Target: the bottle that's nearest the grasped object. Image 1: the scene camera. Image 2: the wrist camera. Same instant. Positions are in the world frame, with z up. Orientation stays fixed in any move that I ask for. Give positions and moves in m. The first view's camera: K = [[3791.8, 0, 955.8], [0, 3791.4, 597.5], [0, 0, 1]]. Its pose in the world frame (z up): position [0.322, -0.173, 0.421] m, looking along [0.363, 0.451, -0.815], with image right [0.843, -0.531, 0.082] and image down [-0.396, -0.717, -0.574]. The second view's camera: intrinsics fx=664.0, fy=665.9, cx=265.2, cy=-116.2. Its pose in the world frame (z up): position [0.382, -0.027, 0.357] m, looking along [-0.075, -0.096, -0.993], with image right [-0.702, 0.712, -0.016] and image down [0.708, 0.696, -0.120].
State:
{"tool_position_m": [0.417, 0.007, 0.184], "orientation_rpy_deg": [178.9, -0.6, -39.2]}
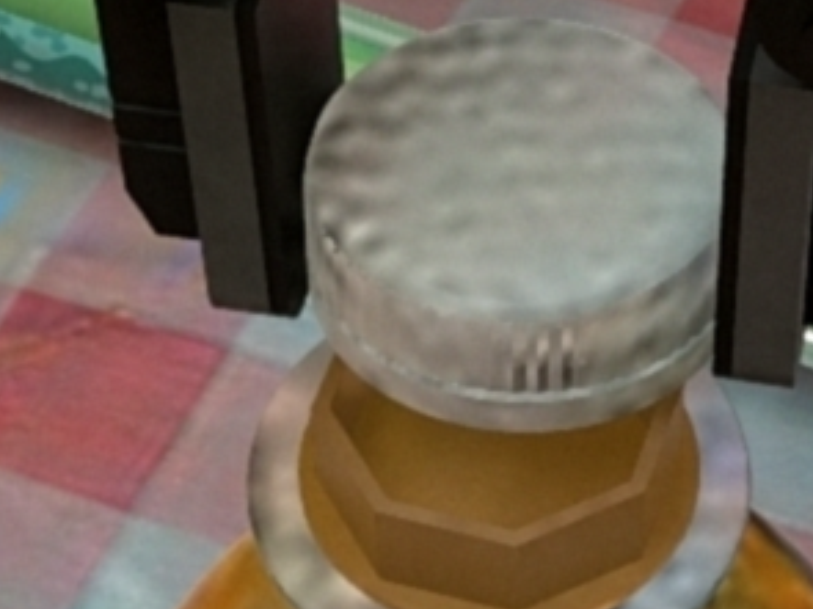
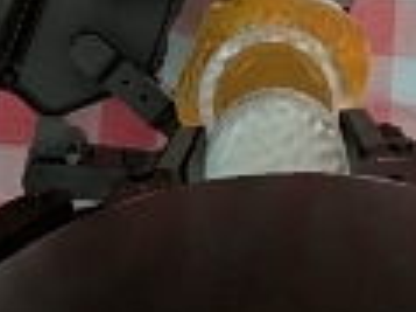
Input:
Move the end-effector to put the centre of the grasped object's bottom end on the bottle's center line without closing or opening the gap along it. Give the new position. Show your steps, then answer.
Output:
Now at [0.417, 0.007, 0.184]
Move by [-0.007, -0.008, 0.000]
x: 0.417 - 0.007 = 0.410
y: 0.007 - 0.008 = -0.001
z: 0.184 + 0.000 = 0.184
Answer: [0.410, -0.001, 0.184]
